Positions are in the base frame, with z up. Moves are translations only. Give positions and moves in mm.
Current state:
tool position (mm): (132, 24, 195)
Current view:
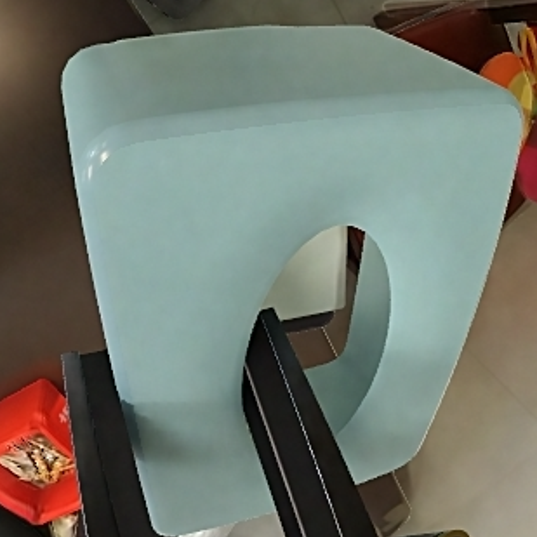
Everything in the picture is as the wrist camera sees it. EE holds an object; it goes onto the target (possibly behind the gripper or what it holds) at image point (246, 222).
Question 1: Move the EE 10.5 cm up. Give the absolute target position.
(132, 24, 300)
